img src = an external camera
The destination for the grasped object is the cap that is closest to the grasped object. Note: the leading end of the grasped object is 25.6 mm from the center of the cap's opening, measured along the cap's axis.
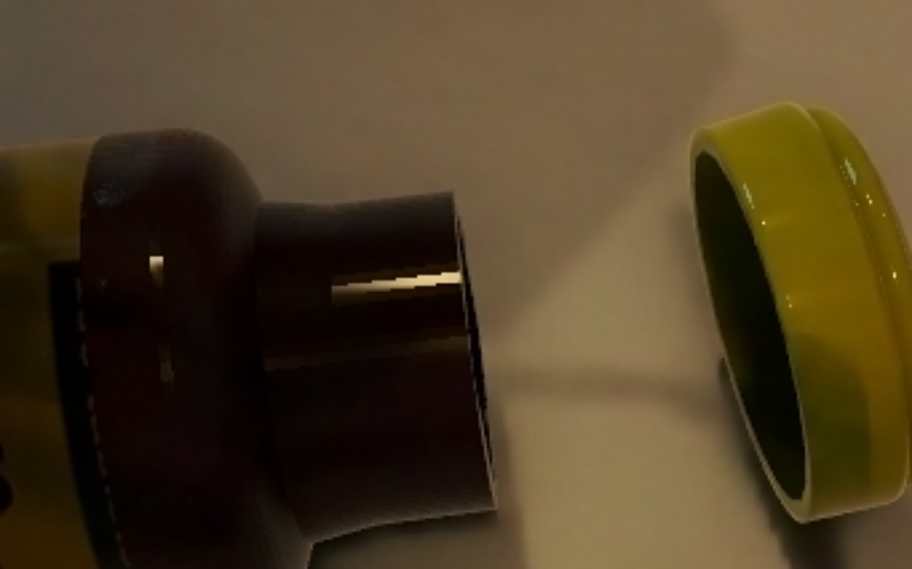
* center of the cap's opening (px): x=747, y=328
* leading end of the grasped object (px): x=475, y=350
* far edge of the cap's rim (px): x=720, y=333
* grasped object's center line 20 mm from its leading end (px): x=266, y=375
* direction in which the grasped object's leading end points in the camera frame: [0.98, -0.13, 0.13]
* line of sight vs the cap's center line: 81 degrees
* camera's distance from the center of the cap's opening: 20.8 cm
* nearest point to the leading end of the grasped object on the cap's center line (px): x=491, y=397
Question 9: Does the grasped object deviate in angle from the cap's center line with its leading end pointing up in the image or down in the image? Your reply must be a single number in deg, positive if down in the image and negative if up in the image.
8
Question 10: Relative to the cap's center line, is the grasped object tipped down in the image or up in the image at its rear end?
up
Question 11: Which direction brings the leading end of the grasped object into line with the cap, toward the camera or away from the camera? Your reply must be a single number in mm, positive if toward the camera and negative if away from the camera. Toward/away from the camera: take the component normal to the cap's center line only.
4.9
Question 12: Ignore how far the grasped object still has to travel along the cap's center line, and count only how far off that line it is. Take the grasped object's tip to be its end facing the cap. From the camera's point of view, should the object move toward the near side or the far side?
Toward the near side.
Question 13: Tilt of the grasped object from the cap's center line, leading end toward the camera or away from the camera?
toward
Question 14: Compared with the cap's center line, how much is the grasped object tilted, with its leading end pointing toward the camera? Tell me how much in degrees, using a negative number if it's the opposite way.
4
